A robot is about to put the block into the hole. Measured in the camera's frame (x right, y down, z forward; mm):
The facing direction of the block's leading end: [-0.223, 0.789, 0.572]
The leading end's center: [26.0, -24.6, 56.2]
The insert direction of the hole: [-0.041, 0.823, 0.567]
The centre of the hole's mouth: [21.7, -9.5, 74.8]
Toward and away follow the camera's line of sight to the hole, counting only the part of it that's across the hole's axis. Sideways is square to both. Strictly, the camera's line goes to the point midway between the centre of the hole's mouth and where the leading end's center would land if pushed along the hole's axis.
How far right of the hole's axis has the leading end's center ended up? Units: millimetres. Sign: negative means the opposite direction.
5.6
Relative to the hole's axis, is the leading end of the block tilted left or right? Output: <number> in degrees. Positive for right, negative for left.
-10
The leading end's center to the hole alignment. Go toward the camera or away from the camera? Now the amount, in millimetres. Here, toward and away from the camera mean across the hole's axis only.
Away, 5.1 mm
